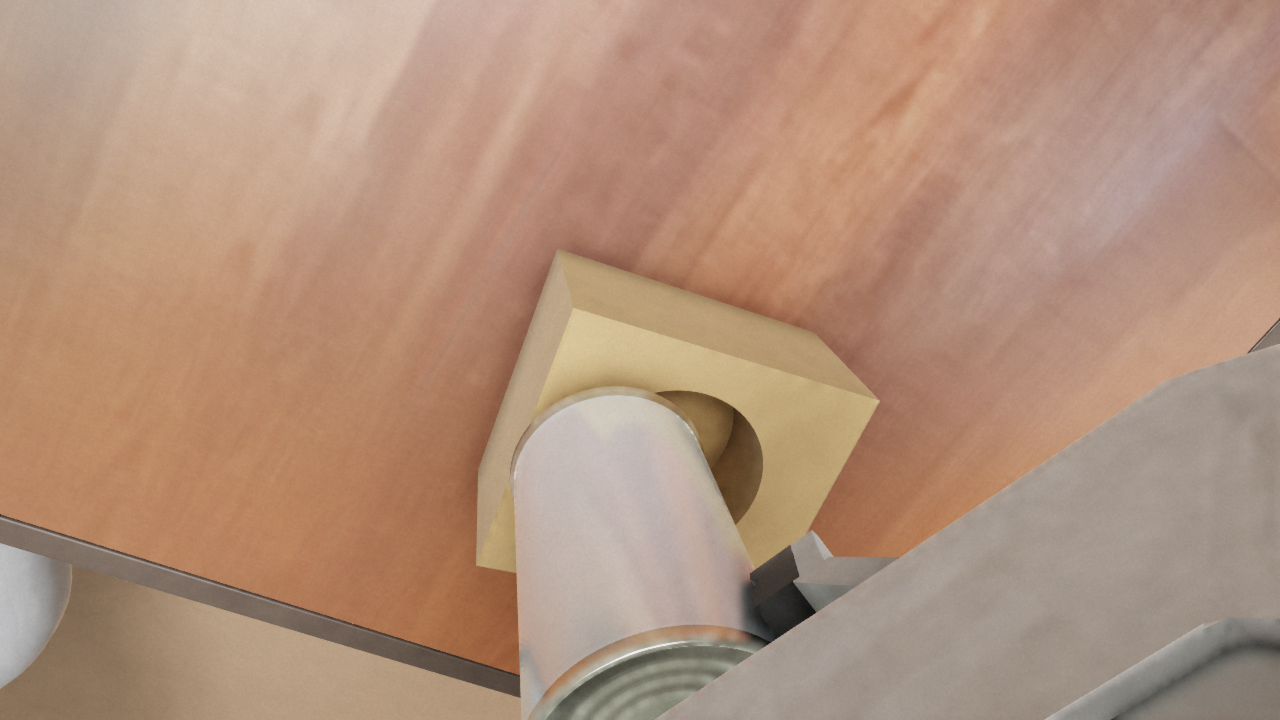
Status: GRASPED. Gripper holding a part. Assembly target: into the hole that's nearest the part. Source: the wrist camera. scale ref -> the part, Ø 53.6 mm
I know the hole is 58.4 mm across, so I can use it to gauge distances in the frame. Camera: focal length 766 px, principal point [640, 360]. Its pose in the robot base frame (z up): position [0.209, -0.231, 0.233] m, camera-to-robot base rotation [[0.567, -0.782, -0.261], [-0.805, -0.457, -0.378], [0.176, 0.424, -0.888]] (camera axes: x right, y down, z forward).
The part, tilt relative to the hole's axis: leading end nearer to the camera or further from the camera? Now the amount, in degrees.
0°

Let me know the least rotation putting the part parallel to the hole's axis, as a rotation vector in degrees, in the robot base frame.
[0, 0, 0]

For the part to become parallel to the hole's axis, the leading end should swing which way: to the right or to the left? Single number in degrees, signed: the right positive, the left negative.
-1

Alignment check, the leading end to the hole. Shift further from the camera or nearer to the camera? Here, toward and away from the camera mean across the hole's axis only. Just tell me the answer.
Further

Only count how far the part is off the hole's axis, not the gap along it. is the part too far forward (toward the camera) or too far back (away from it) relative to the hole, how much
too far forward, 13.0 mm

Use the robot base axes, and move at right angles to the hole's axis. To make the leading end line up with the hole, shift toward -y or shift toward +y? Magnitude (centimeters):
1.97 cm -y

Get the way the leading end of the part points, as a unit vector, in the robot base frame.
[0.01, -0.01, -1.00]

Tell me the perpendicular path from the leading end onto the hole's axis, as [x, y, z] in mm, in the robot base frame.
[3.0, -19.7, 0.0]
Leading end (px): [608, 471]
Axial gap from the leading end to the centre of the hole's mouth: 0.59 cm
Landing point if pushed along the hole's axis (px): [605, 459]
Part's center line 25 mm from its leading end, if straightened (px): [622, 527]
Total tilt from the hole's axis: 1°
